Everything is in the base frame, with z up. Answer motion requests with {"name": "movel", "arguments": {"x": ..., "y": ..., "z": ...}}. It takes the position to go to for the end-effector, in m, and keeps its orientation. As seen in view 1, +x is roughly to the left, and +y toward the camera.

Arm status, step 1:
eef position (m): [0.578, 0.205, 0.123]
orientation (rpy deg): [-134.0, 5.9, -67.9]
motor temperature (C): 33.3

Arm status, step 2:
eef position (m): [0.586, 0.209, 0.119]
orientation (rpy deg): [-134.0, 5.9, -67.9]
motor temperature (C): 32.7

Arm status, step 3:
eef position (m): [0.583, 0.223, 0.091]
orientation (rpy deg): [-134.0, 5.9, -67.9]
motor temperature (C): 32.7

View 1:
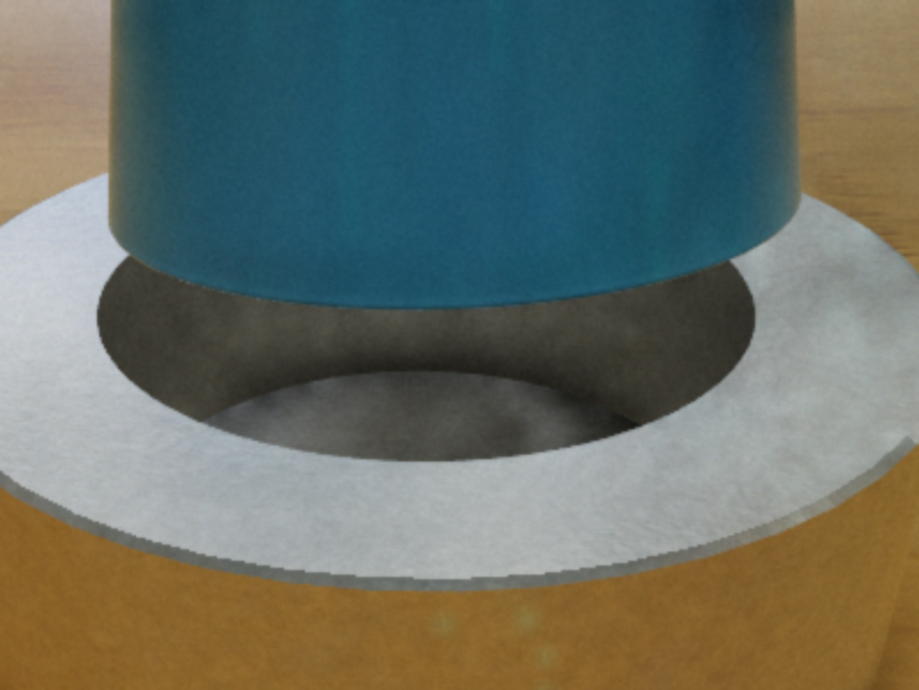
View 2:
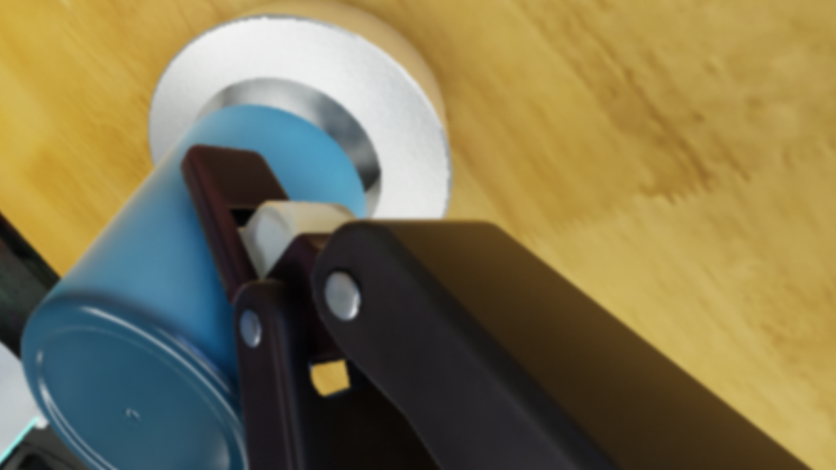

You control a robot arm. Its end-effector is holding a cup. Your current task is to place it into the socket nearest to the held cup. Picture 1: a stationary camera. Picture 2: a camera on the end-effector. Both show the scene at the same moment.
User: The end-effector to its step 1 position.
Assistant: {"name": "movel", "arguments": {"x": 0.578, "y": 0.205, "z": 0.123}}
